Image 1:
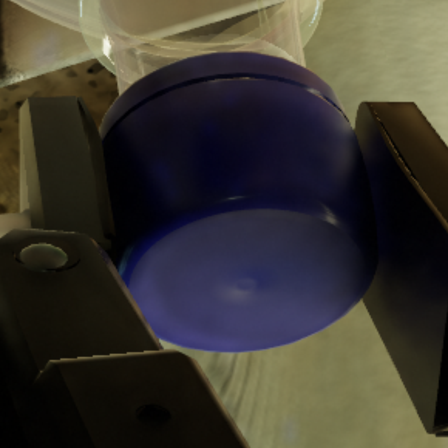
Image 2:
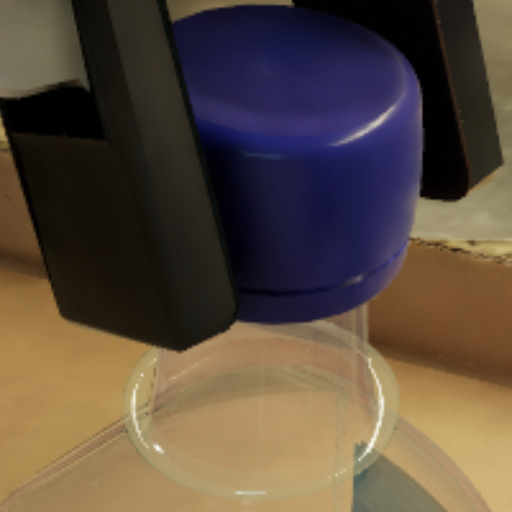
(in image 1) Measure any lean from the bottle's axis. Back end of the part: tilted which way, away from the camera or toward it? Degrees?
Away from the camera, 2°
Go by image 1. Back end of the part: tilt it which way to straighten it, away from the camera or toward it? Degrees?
Toward the camera, 2°
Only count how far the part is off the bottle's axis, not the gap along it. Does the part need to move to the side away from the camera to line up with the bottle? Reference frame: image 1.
No
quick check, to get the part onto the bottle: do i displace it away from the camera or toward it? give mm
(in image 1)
toward the camera, 1 mm
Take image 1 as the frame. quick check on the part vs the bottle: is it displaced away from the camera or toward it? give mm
away from the camera, 1 mm
